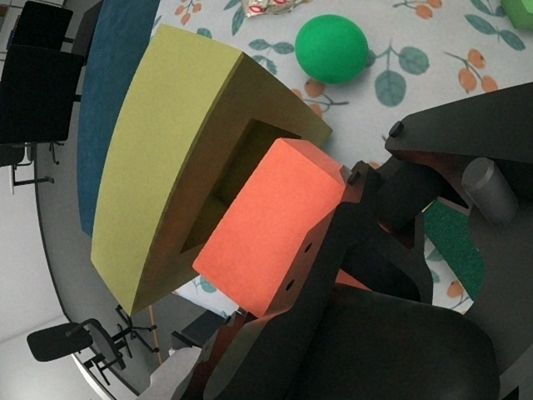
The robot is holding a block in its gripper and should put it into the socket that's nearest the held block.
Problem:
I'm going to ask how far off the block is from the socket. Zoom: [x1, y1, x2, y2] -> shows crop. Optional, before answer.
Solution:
[80, 50, 380, 350]
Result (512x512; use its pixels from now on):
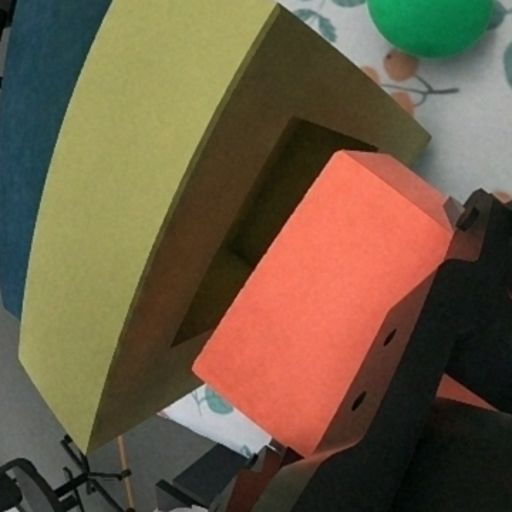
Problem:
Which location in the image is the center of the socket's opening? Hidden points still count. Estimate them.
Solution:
(285, 235)
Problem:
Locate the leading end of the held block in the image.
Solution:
(300, 246)
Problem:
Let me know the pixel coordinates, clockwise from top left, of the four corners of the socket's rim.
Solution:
(292, 115), (379, 147), (283, 294), (168, 349)
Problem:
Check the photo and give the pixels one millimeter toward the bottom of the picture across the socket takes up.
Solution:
3.2
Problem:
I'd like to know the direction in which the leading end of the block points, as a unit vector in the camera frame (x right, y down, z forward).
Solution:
[-0.77, -0.63, 0.10]
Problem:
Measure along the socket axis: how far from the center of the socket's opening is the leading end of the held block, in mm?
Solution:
6 mm
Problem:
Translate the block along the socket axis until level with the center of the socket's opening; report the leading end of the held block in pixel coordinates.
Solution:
(284, 233)
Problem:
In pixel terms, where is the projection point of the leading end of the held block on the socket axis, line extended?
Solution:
(301, 247)
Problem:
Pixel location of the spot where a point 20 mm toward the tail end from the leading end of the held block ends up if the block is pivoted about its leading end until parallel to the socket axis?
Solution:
(351, 288)
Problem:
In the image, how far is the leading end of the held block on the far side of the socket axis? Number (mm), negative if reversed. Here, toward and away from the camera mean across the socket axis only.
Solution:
-2
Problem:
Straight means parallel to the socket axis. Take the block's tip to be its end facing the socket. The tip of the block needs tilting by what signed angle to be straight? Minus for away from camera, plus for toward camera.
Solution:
-8°
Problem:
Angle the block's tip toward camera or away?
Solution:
away
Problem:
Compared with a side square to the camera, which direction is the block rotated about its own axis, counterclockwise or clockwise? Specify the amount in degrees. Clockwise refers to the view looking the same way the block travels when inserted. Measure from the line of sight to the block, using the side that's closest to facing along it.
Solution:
23 deg counterclockwise
